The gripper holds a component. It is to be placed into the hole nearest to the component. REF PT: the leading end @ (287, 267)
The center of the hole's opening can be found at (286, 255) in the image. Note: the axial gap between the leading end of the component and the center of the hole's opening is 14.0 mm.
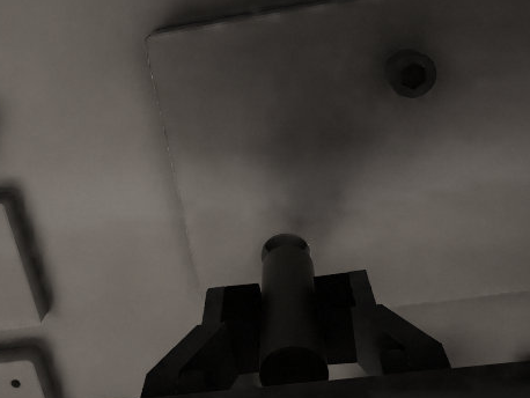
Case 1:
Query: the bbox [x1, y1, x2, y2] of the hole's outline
[261, 233, 311, 277]
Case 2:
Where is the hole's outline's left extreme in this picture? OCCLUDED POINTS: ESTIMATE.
(261, 256)
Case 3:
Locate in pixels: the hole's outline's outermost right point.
(311, 255)
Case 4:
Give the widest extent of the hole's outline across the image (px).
50
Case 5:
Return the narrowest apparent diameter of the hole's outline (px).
43
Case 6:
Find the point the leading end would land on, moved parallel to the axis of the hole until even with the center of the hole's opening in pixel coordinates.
(286, 246)
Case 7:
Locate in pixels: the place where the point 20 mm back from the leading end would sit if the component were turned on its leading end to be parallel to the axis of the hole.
(289, 304)
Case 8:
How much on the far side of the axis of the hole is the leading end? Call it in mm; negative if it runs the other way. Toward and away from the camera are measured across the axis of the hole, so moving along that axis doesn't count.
-3.6
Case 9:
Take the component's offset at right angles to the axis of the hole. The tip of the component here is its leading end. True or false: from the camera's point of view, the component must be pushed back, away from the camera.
True
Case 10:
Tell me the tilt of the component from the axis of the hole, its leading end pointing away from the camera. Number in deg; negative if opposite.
-0.4
